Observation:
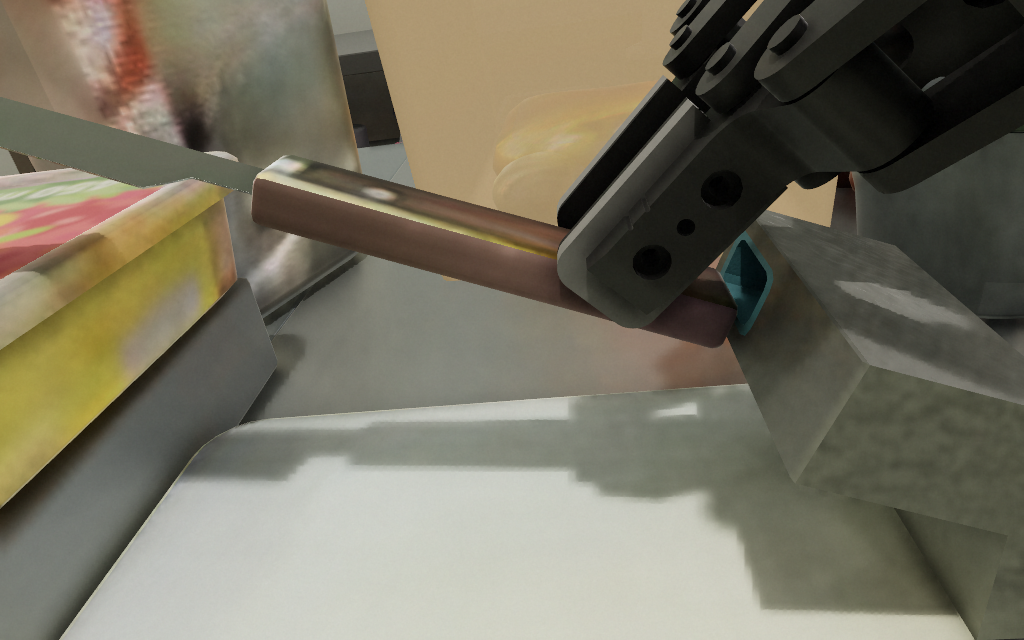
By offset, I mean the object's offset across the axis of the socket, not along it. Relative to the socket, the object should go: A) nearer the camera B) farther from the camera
A
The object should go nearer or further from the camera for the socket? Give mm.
Nearer, 2.5 mm.
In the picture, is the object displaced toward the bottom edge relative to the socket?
Yes
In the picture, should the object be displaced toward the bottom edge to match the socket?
No
